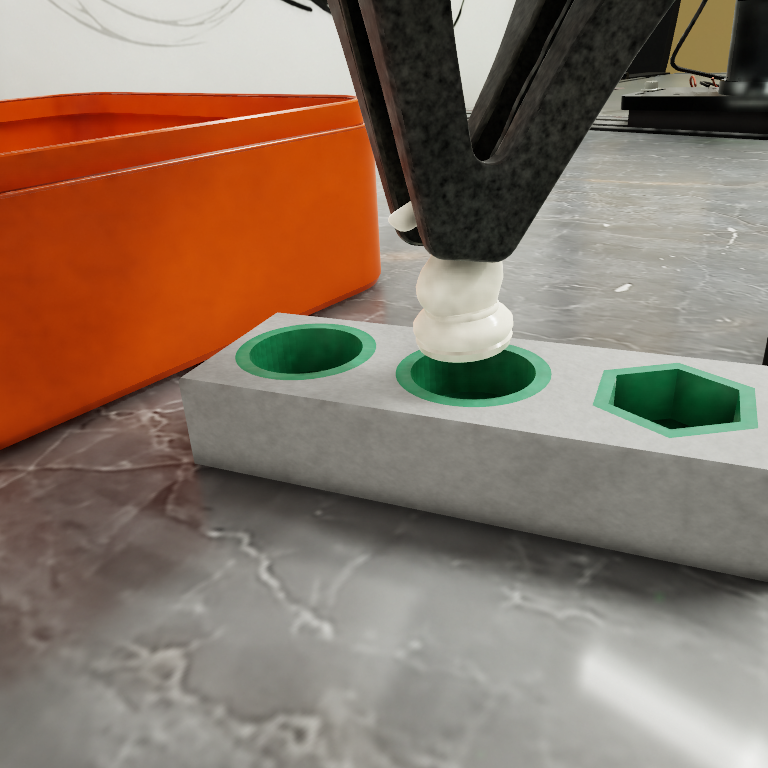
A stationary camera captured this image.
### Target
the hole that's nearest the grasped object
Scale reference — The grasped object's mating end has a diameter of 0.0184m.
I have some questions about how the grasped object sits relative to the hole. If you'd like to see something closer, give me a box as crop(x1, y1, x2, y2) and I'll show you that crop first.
crop(320, 170, 600, 450)
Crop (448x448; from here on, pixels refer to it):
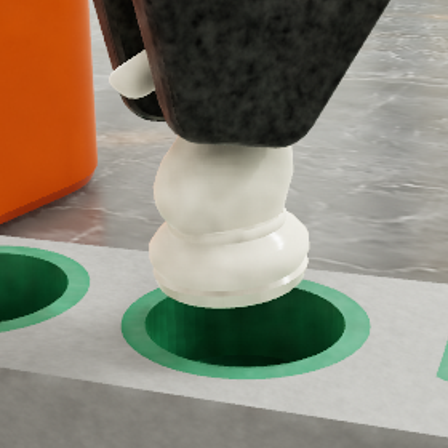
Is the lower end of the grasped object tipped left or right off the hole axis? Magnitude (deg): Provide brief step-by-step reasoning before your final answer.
Lower end at [230, 277]
10 mm back along its center line: [224, 197]
If it were straight, that would be at [230, 196]
The difference has a component of 5.9 px left
At about 8.88 px/mm, that's 5.9 / 8.88 = 0.7 mm
Its top leans asin(0.7 / 10) = 4° that way, so its lower end points right
So: 4 degrees right
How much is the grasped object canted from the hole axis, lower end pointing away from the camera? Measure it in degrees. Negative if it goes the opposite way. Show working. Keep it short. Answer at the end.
If it were straight, the grasped object would be seen about 67° from end-on
It's seen about 66° from end-on
Its top leans 67 - 66 = 1° toward the camera, so its lower end points away from the camera
So: +1
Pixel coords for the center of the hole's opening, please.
[244, 321]
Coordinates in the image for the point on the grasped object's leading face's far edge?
[231, 248]
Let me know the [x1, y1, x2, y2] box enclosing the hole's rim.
[144, 281, 344, 367]
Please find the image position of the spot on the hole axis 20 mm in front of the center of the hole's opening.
[245, 159]
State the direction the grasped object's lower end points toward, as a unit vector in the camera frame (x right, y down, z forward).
[0.12, 0.89, 0.45]
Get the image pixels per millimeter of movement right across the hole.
8.4
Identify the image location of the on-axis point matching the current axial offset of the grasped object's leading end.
[244, 277]
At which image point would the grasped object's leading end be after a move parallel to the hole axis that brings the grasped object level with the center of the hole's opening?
[230, 321]
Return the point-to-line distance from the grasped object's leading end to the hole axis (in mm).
1.6
